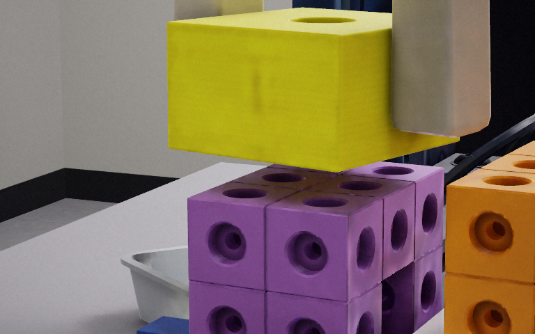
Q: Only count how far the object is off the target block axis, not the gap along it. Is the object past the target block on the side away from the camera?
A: No
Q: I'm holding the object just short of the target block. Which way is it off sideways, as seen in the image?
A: Left.
